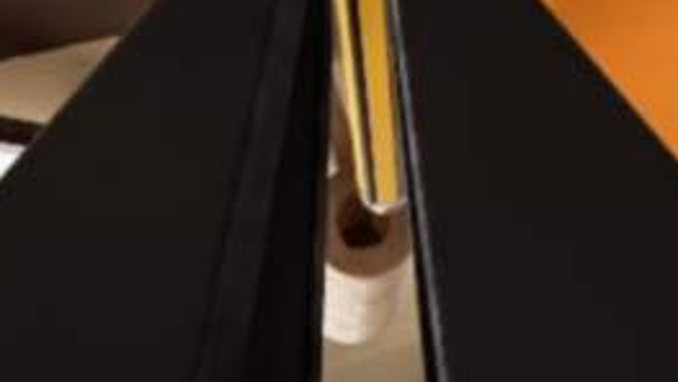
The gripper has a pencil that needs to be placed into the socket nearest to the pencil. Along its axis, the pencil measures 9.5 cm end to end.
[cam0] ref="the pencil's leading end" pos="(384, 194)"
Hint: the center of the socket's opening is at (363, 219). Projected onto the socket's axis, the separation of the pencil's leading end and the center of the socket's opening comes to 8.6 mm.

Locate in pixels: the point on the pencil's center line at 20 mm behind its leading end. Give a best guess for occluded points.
(377, 115)

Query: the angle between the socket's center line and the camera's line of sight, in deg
23

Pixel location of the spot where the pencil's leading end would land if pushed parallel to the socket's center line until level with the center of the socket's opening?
(379, 221)

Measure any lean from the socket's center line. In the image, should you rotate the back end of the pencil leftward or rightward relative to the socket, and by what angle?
Rightward, 8°

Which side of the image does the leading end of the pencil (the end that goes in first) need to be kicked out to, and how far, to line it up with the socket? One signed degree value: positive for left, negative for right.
8°

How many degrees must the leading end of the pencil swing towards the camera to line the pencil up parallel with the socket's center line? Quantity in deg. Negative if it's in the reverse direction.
-1

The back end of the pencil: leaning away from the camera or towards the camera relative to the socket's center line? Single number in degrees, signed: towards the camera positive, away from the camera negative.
-1

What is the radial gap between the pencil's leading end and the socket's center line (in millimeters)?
2.2
